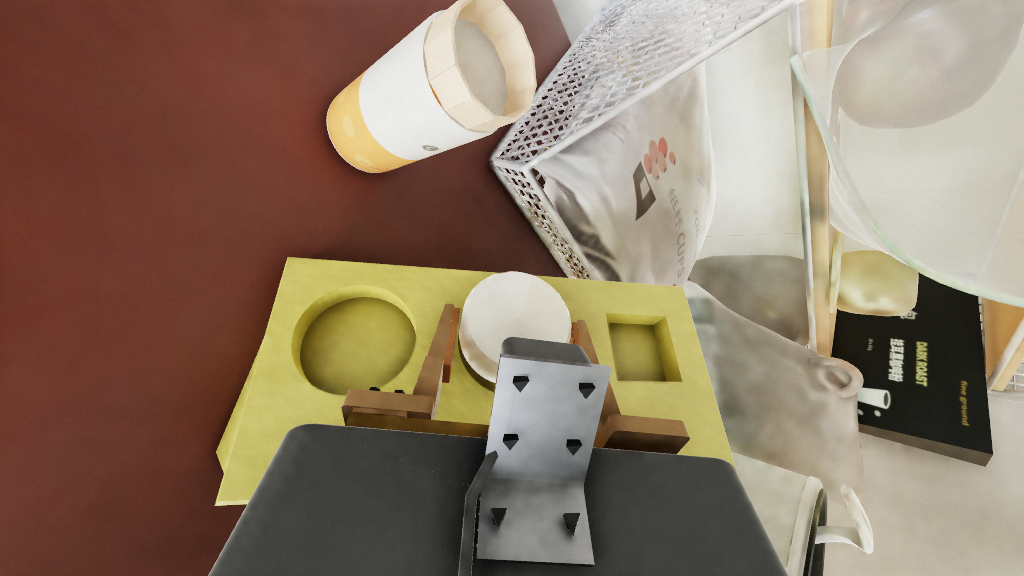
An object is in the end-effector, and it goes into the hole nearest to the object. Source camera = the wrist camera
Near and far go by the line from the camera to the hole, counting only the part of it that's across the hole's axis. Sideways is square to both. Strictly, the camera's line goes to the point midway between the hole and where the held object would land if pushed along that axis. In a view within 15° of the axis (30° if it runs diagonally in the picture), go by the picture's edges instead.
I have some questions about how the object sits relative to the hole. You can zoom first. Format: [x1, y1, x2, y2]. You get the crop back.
[360, 190, 600, 430]
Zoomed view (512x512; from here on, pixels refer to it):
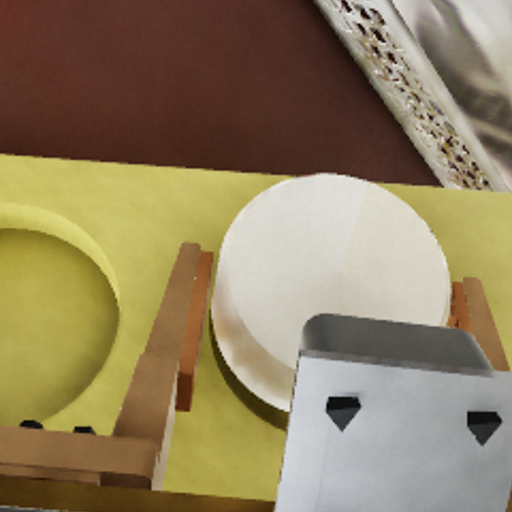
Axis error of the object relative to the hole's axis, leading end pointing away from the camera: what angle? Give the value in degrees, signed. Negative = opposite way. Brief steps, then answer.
If it were straight, the object would be seen about 24° from end-on
It's seen about 23° from end-on
Its rear end leans 24 - 23 = 1° closer to the camera, so its leading end points farther from the camera
Answer: +1
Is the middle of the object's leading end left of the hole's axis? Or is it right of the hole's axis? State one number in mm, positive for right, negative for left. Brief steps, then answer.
Leading end at (320,309), hole at (323,324)
Gap along the axis ≈ 8.7 mm
Pushed straight in, it lands at (312,321)
Its miss has a component of 10.2 px left
Scale that way ≈ 4.03 px/mm
Offset = 10.2 / 4.03 = 2.5 mm
Answer: -2.5
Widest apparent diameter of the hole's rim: 228 px
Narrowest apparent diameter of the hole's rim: 210 px
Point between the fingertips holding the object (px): (329,283)
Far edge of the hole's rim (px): (374,240)
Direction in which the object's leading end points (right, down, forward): [-0.19, 0.46, 0.87]
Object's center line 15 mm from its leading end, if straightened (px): (334,285)
